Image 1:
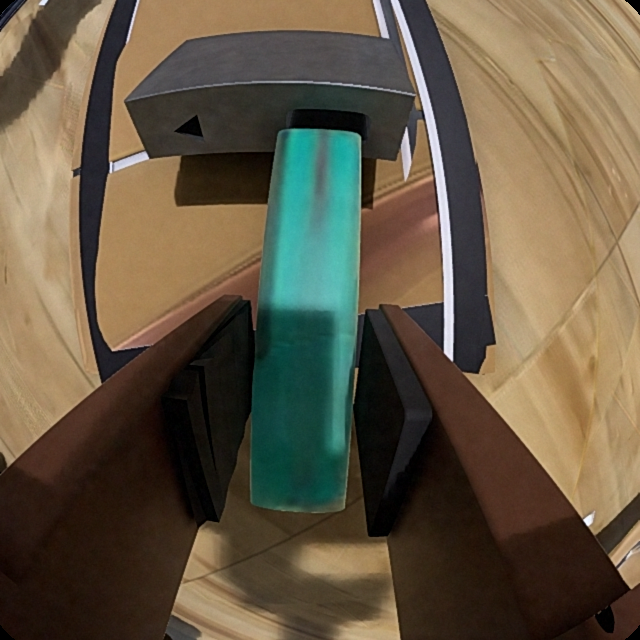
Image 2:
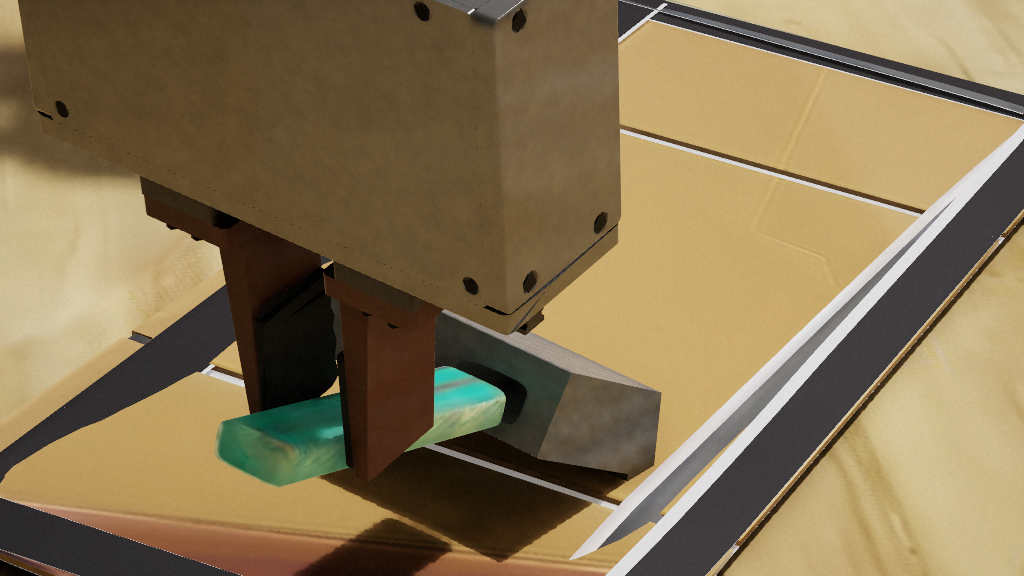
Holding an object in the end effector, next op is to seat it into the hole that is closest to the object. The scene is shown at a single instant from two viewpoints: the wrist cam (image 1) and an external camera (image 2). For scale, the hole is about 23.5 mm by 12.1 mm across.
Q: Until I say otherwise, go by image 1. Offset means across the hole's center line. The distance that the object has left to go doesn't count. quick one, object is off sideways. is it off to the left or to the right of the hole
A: to the left
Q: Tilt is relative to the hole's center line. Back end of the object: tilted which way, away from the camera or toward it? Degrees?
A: Away from the camera, 15°
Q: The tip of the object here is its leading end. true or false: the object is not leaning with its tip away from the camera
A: true
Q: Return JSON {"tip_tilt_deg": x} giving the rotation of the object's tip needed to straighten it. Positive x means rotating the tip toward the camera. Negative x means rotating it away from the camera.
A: {"tip_tilt_deg": -15}
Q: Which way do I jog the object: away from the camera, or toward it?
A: toward
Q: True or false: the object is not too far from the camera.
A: False
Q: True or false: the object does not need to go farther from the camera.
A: True
